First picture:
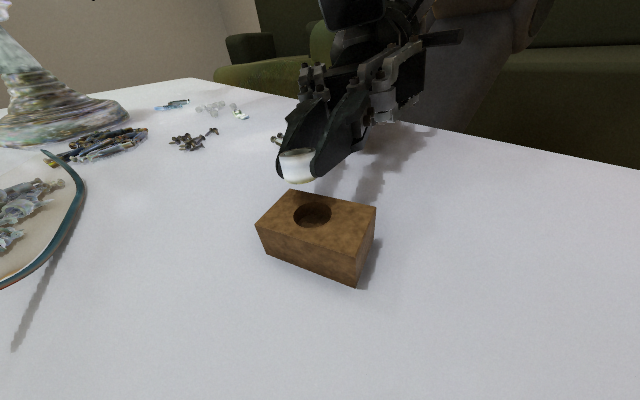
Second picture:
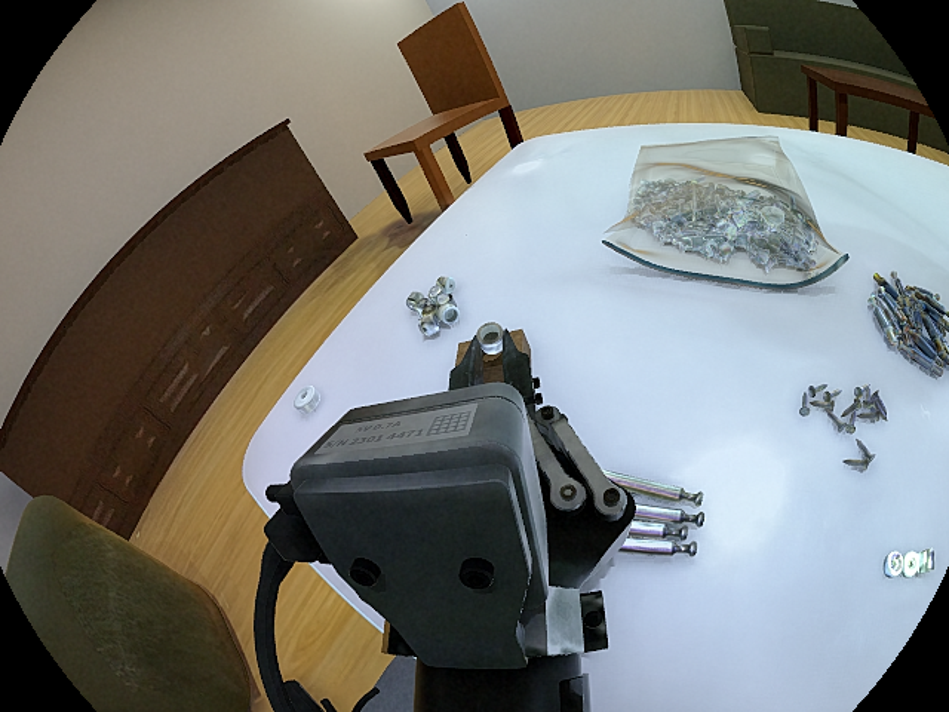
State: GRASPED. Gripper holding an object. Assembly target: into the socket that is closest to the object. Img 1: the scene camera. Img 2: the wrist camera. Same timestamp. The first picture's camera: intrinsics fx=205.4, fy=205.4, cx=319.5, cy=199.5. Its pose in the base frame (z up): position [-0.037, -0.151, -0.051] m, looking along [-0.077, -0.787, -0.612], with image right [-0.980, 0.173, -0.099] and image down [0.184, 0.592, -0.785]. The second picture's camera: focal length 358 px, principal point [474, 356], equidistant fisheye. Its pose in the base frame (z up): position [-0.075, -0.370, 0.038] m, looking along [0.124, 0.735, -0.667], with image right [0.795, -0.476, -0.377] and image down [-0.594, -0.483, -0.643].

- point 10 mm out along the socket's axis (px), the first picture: [309, 194]
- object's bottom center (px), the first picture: [302, 179]
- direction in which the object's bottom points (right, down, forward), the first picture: [0.14, 0.90, 0.42]
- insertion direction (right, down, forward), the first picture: [0.10, 0.78, 0.61]
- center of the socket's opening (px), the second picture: [490, 350]

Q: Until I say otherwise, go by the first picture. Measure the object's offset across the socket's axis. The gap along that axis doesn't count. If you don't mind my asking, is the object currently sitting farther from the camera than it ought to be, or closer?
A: farther

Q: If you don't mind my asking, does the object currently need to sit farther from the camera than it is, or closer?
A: closer
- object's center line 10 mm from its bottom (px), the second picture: [490, 334]
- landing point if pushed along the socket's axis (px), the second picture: [500, 357]

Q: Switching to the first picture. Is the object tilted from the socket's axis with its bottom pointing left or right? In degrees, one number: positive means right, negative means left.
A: 1
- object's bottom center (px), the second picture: [494, 344]
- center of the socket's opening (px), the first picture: [312, 214]
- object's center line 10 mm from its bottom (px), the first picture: [298, 155]
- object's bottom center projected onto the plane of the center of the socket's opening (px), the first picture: [306, 200]
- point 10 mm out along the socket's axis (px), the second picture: [484, 339]

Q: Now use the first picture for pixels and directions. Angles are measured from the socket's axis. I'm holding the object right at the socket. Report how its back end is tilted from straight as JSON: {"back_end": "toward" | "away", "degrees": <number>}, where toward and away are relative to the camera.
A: {"back_end": "away", "degrees": 13}

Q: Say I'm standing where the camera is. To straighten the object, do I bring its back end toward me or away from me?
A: Toward

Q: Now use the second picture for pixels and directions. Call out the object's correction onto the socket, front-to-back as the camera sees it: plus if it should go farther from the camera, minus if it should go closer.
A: +9.1 mm

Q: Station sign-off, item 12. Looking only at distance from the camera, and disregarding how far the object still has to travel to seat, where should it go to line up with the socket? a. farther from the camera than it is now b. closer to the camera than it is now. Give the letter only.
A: a

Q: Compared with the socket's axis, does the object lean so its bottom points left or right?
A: left
